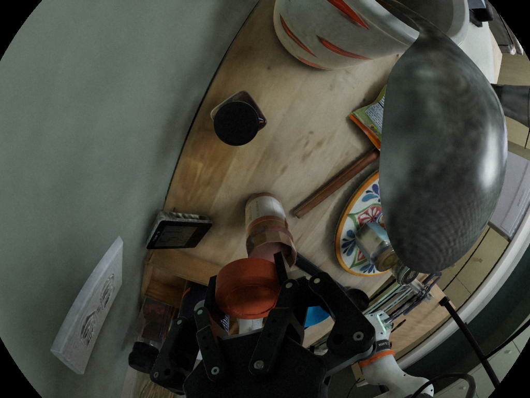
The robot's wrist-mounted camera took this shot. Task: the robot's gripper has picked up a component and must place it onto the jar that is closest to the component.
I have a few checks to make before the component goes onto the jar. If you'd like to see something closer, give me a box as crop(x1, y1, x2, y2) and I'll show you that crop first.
crop(150, 190, 320, 360)
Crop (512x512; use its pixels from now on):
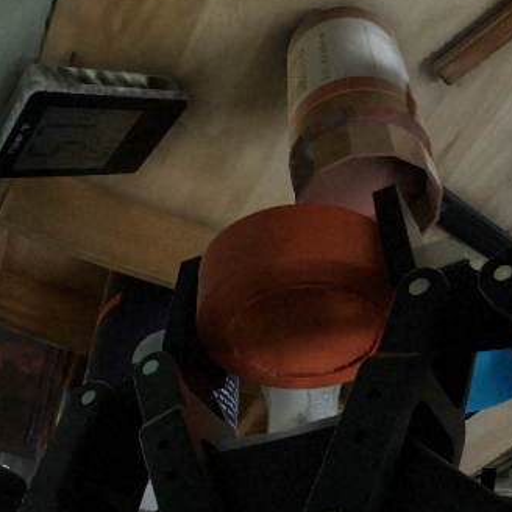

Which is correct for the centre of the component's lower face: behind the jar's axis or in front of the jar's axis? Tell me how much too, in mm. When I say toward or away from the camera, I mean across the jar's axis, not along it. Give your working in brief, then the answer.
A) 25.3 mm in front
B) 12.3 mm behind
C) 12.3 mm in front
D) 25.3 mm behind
Leading end at (302, 280), jar at (369, 210)
Gap along the axis ≈ 38.5 mm
Pushed straight on, it lands at (297, 191)
Its miss has a component of 26.8 px toward the viewer
Scale that way ≈ 2.18 px/mm
Offset = 26.8 / 2.18 = 12.3 mm
Answer: C

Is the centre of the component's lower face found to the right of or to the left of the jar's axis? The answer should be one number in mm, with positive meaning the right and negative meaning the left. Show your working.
Leading end at (302, 280), jar at (369, 210)
Gap along the axis ≈ 38.5 mm
Pushed straight on, it lands at (297, 191)
Its miss has a component of 69.2 px to the left
Scale that way ≈ 3.0 px/mm
Offset = 69.2 / 3.0 = 23.1 mm
Answer: -23.1

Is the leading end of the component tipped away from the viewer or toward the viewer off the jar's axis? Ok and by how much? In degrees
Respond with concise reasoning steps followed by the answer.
If it were straight, the component would be seen about 50° from end-on
It's seen about 46° from end-on
Its tail end leans 50 - 46 = 4° toward the viewer, so its leading end points away from the viewer
Answer: 4 degrees away
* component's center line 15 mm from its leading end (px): (305, 319)
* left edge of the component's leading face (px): (201, 289)
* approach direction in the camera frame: [-0.09, -0.44, 0.89]
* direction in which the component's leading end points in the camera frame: [-0.11, -0.39, 0.92]
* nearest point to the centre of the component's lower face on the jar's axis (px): (385, 297)
